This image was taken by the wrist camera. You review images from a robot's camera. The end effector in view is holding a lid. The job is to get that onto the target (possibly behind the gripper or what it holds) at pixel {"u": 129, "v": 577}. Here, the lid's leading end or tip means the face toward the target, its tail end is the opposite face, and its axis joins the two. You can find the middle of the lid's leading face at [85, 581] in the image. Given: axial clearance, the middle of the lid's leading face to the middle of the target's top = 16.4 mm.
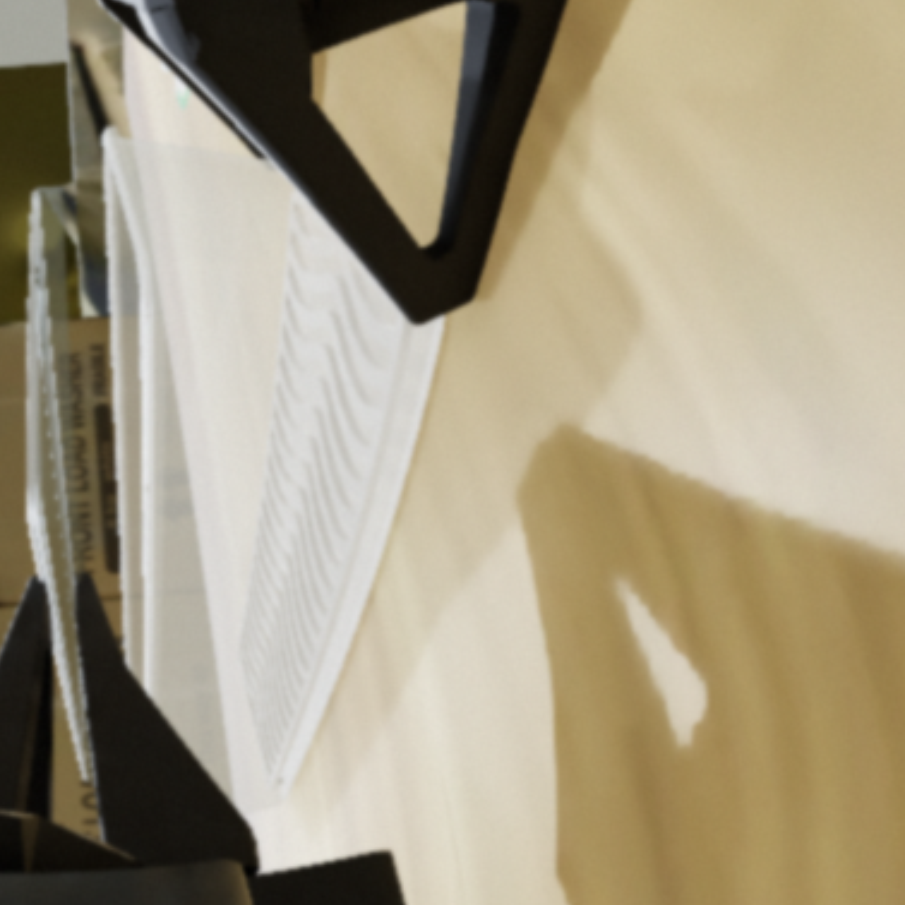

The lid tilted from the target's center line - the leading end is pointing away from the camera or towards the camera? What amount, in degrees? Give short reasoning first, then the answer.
If it were straight, the lid would be seen about 91° from end-on
It's seen about 90° from end-on
Its tail end leans 91 - 90 = 1° towards the camera, so its leading end points away from the camera
So: 1 degree away
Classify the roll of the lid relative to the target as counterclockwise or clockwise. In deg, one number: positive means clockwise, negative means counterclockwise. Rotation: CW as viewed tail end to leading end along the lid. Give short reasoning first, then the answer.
Across its leading end, its midline runs from [78, 466] to [94, 719]
Matched to the target, that would run from [79, 486] to [93, 705]
So it's rolled about 14° clockwise
So: 14
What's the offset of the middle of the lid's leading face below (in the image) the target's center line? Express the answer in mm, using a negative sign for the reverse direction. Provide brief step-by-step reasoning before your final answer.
Leading end at [85, 581], target at [129, 577]
Gap along the axis ≈ 16.4 mm
Pushed straight on, it lands at [126, 578]
Its miss has a component of 0.9 px down in the image
Scale that way ≈ 2.65 px/mm
Offset = 0.9 / 2.65 = 0.3 mm
So: 0.3
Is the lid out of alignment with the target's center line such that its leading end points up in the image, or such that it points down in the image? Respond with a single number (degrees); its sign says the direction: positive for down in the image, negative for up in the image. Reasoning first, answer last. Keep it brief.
Leading end at [85, 581]
10 mm back along its center line: [59, 583]
If it were straight, that would be at [59, 583]
The difference has a component of 0.2 px up in the image
At about 2.5 px/mm, that's 0.2 / 2.5 = 0.1 mm
Its tail end leans asin(0.1 / 10) = 1° that way, so its leading end points down in the image
So: 1
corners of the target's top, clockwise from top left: [103, 121], [141, 263], [144, 851], [126, 664]
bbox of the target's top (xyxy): [103, 121, 144, 851]
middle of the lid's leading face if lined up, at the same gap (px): [83, 581]
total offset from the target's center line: 31.6 mm
